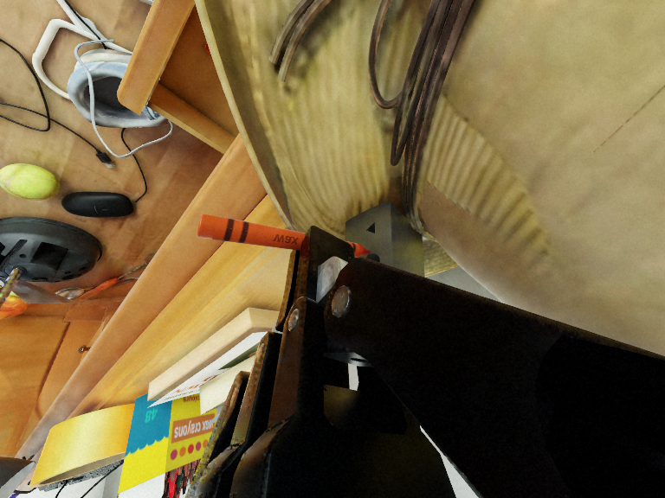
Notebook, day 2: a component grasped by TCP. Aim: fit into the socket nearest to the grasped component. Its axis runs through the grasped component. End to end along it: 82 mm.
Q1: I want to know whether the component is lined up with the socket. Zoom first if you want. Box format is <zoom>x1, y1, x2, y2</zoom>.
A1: <zoom>330, 200, 430, 300</zoom>
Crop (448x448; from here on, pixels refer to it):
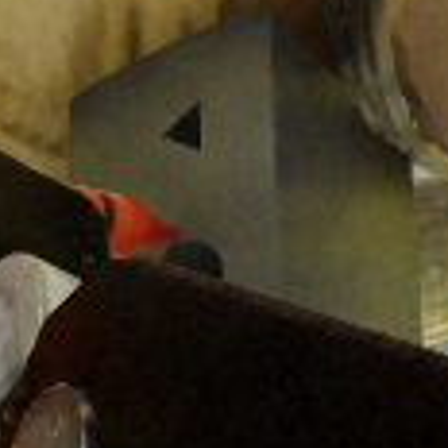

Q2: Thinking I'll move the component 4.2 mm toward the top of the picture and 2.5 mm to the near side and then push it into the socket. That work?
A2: Not yet. That move goes the wrong way. Tilt the component's tail end 3° toward the top of the picture, pivoting on its leading end. Shift the component 4.2 mm toward the bottom of the picture and 2.5 mm to the near side. Then guide it straight in.
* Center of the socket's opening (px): (189, 273)
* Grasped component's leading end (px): (173, 235)
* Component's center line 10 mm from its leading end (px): (121, 227)
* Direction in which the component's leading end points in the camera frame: [0.74, 0.11, 0.67]
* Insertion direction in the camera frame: [0.75, 0.17, 0.64]
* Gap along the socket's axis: 1.5 mm
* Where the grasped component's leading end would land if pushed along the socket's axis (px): (181, 237)
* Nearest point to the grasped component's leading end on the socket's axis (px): (181, 271)
